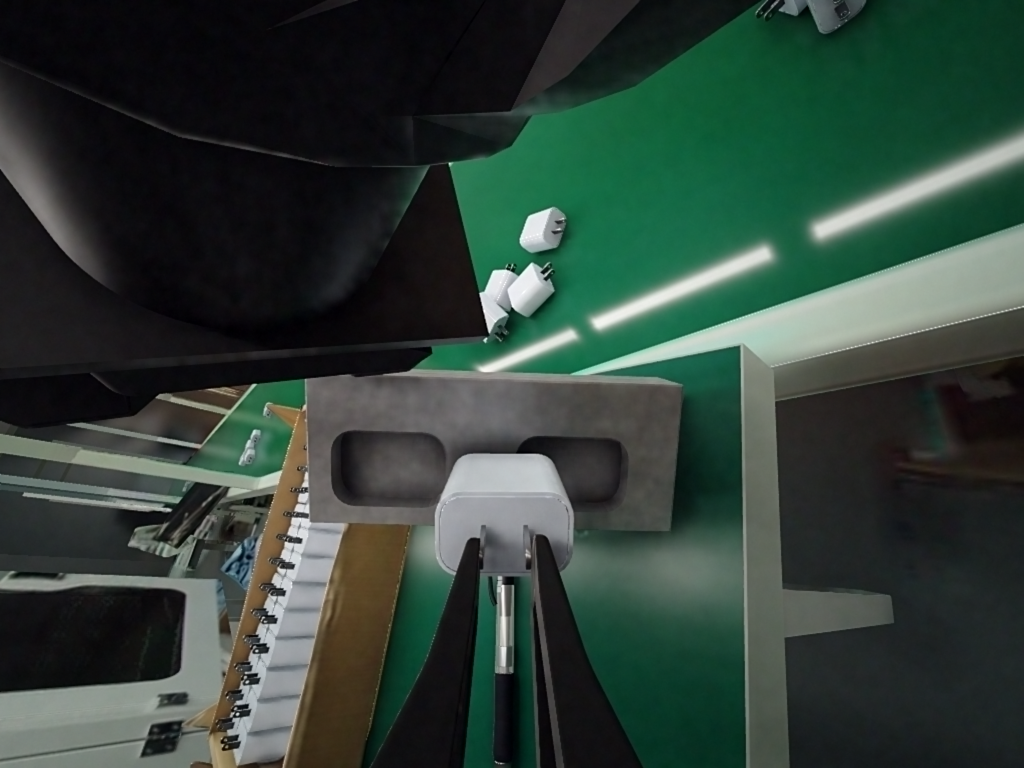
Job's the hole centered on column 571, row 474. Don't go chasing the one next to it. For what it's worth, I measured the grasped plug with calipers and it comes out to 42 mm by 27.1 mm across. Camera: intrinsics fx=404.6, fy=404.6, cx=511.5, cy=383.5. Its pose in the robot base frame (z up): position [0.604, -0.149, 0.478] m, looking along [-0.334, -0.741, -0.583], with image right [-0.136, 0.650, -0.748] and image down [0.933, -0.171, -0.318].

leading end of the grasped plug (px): (504, 485)
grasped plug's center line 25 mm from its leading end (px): (504, 510)
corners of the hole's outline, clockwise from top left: (516, 435), (630, 438), (624, 513), (513, 510)
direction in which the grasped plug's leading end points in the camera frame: [-0.02, -0.10, 1.00]
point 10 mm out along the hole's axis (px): (575, 483)
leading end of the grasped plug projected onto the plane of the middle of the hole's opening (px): (504, 480)
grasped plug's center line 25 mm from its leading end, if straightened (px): (504, 512)
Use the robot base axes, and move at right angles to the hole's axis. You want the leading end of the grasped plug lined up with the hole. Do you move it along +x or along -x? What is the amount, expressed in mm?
6 mm -x
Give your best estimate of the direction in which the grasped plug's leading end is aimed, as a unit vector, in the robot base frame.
[-0.42, -0.73, -0.54]
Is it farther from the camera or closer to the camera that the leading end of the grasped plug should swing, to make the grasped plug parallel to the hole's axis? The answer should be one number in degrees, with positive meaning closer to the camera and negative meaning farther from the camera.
2
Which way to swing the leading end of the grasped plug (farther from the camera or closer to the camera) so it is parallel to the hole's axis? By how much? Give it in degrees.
2° closer
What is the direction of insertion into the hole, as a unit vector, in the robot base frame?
[-0.45, -0.72, -0.53]
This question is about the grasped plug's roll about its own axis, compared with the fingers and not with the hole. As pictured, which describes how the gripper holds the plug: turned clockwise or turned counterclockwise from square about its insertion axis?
It's held turned counterclockwise from square.
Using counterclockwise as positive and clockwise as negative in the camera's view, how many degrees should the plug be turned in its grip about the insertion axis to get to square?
-2°
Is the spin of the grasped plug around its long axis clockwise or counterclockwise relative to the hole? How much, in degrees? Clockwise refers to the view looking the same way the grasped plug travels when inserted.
1° counterclockwise
